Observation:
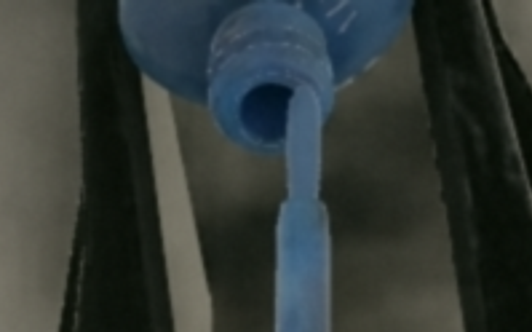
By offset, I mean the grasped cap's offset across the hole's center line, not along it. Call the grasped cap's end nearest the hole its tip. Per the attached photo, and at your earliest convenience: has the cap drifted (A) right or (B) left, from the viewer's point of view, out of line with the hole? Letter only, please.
A

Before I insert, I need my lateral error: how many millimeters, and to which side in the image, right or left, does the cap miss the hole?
3.3 mm, right

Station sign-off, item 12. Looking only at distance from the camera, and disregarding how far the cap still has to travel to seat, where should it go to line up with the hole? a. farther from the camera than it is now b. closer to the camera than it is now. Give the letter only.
a

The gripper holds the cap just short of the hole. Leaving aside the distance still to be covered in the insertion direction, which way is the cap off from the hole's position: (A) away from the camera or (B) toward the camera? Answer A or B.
B

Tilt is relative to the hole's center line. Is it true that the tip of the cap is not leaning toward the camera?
No

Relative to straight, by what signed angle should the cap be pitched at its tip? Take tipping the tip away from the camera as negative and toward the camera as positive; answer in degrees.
-19°

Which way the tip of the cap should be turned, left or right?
It should be turned to the left.
